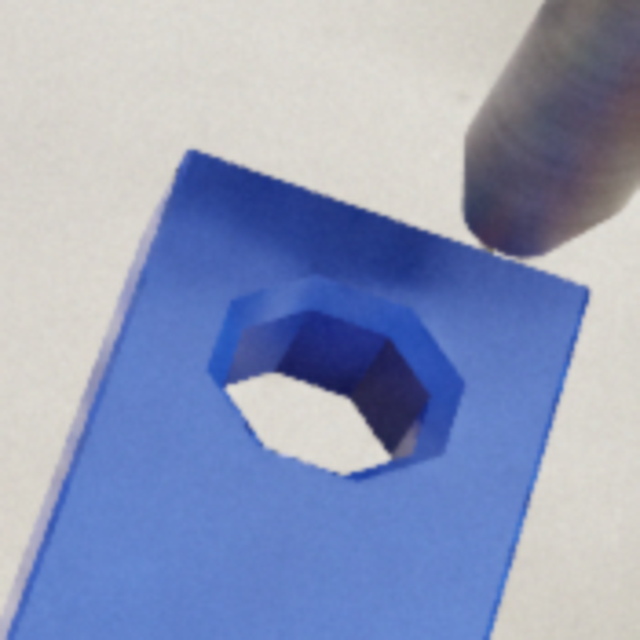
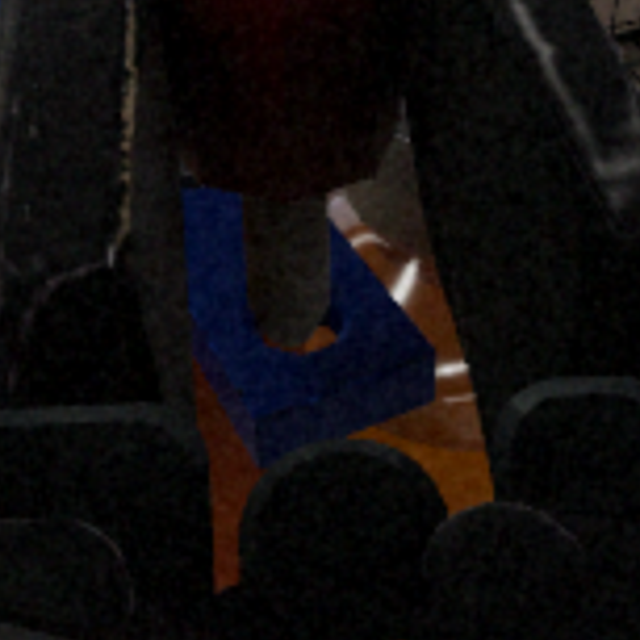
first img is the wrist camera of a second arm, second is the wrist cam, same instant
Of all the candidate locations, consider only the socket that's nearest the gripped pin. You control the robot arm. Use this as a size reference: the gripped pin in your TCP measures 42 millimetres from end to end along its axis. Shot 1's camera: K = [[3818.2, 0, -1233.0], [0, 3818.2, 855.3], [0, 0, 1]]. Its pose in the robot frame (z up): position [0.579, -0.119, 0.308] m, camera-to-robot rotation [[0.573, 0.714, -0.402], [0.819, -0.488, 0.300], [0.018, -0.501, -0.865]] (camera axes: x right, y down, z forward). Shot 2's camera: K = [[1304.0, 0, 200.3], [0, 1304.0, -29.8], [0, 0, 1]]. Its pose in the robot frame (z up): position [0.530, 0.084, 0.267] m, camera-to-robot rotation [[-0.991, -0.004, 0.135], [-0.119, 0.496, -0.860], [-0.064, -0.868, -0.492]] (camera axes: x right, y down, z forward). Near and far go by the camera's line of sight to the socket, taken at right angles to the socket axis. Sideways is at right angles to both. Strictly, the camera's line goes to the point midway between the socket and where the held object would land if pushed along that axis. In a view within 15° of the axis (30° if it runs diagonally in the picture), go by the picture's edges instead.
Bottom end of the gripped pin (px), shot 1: (509, 223)
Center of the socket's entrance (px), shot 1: (335, 376)
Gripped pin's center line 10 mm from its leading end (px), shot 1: (614, 60)
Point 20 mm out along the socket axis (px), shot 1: (531, 56)
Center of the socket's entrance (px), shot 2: (298, 311)
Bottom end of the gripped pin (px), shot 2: (289, 330)
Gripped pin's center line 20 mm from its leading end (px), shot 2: (282, 146)
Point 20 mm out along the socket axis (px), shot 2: (292, 139)
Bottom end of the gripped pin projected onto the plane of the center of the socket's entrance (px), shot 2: (291, 373)
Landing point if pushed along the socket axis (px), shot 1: (460, 300)

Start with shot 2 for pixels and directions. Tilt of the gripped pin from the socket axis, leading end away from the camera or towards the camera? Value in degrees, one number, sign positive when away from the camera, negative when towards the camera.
1

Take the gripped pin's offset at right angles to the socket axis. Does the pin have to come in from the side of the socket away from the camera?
No

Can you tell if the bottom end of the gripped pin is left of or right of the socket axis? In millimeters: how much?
0.8 mm left

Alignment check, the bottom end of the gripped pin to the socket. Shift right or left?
Right
